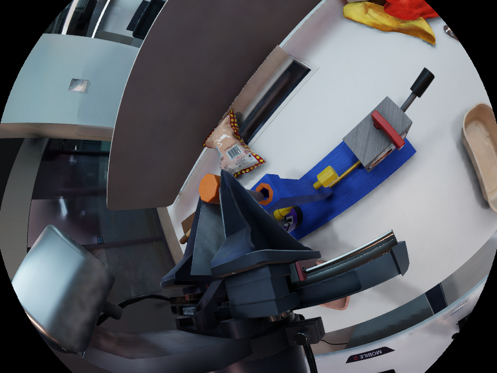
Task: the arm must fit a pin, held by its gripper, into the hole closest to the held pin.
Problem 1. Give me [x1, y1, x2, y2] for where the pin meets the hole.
[210, 150, 310, 250]
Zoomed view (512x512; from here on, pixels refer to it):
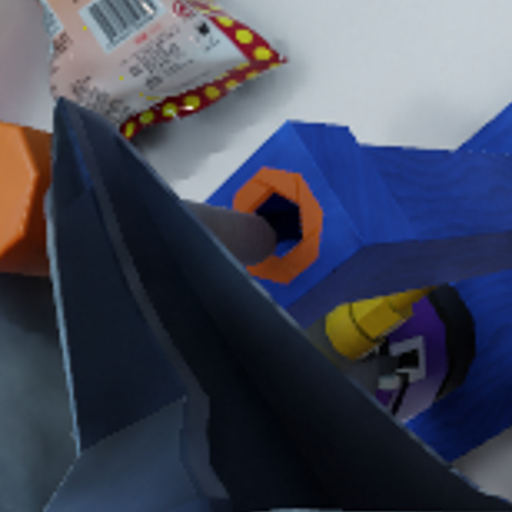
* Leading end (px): x=264, y=242
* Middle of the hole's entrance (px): x=274, y=225
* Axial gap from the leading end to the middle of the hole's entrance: 3.8 mm
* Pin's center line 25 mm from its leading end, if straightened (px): x=176, y=249
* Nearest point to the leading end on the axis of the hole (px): x=263, y=226
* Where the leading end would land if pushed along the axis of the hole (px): x=276, y=241

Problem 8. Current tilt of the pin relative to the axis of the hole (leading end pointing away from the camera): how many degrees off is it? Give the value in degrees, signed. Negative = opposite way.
4.9

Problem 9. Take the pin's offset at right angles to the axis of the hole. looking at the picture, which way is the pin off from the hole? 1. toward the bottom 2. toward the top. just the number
1

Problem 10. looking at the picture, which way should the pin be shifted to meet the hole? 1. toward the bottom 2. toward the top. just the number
2

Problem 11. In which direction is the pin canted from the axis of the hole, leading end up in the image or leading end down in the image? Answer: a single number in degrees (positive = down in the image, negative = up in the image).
8.2

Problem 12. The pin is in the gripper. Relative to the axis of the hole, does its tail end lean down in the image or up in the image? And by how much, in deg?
8.2° up

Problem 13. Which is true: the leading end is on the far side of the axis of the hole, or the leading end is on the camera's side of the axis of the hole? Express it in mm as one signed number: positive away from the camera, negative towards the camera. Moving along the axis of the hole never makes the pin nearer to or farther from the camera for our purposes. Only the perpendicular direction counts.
0.0
